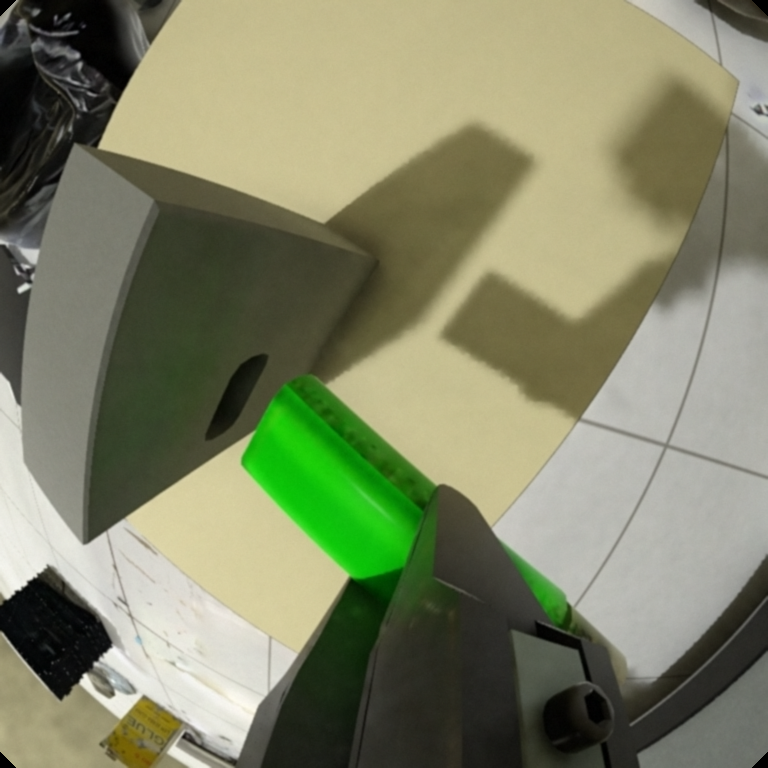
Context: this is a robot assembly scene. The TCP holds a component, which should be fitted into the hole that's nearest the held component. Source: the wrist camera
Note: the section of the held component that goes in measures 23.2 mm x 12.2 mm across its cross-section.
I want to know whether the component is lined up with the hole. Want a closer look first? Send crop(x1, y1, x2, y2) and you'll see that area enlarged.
crop(60, 270, 480, 690)
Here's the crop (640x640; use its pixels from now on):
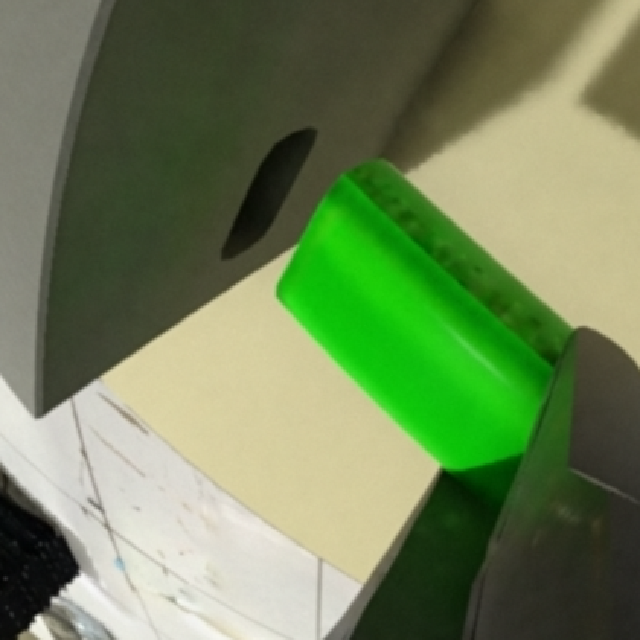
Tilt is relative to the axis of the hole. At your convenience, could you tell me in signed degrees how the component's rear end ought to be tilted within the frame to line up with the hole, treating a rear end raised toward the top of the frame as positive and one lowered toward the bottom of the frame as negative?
+6°
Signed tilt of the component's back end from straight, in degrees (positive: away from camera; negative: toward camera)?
-8°
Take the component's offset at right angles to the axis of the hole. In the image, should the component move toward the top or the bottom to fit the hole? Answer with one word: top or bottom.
bottom
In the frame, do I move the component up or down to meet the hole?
down
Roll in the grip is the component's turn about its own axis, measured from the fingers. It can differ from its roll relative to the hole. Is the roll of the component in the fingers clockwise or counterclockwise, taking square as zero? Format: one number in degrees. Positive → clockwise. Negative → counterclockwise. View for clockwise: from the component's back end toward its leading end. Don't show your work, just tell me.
0
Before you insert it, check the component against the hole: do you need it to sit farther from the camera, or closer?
Farther
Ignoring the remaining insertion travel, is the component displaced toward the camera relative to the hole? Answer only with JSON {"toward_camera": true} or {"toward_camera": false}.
{"toward_camera": true}
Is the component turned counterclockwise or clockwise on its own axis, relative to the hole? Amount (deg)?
counterclockwise, 1°
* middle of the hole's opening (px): (267, 196)
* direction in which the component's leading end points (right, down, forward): [-0.74, -0.64, 0.22]
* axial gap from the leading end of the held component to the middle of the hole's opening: 0.0142 m
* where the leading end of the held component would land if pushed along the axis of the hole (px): (250, 163)
